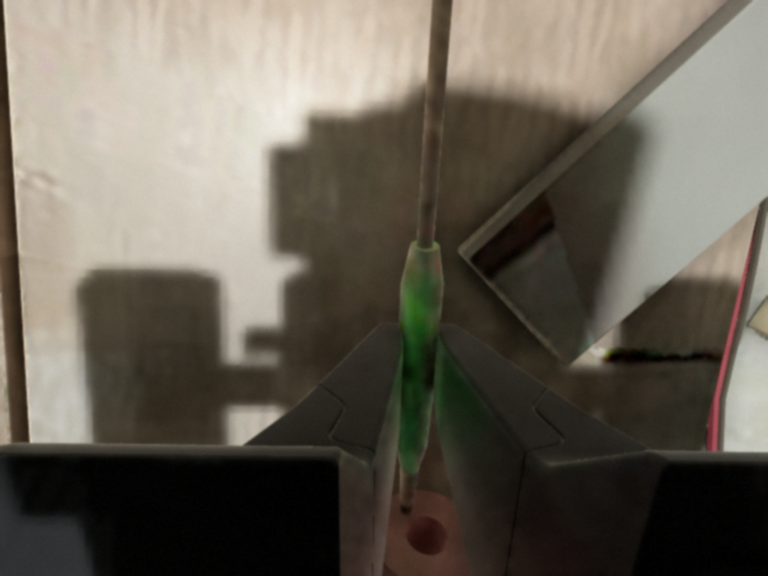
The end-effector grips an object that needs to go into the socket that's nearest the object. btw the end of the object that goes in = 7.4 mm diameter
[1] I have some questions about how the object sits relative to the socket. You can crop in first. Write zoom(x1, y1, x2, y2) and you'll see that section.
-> zoom(290, 356, 510, 576)
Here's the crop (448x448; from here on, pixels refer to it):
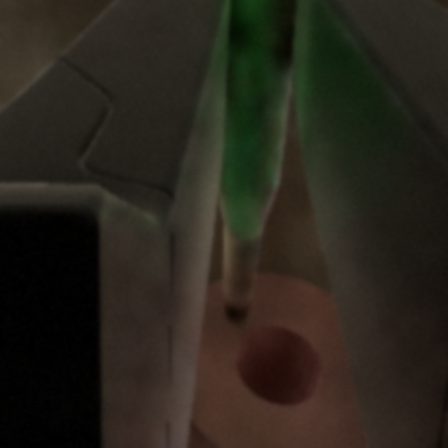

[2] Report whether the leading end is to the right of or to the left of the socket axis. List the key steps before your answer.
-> Leading end at [236, 314], socket at [278, 364]
Gap along the axis ≈ 1.2 mm
Pushed straight in, it lands at [234, 321]
Its miss has a component of 53.8 px left
Scale that way ≈ 8.66 px/mm
Offset = 53.8 / 8.66 = 6.2 mm
So: Left

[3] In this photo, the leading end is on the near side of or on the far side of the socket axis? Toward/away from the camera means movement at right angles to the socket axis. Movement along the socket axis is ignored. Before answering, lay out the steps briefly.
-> Leading end at [236, 314], socket at [278, 364]
Gap along the axis ≈ 1.2 mm
Pushed straight in, it lands at [234, 321]
Its miss has a component of 26.7 px to the far side
Scale that way ≈ 7.14 px/mm
Offset = 26.7 / 7.14 = 3.7 mm
So: Far side

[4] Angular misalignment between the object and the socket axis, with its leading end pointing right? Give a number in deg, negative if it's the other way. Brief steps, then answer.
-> Leading end at [236, 314]
30 mm back along its center line: [250, 123]
If it were straight, that would be at [284, 124]
The difference has a component of 33.3 px left
At about 9.54 px/mm, that's 33.3 / 9.54 = 3.5 mm
Its back end leans asin(3.5 / 30) = 7° that way, so its leading end points right
So: +7

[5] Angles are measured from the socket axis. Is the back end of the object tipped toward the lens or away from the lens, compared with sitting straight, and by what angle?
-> Toward the lens, 2°

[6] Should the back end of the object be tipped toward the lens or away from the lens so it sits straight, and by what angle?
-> Away from the lens, 2°

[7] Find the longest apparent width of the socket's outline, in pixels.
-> 91 px

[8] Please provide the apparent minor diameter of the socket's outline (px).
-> 74 px

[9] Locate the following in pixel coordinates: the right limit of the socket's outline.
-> [322, 379]

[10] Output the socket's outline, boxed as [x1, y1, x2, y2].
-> [235, 326, 322, 405]
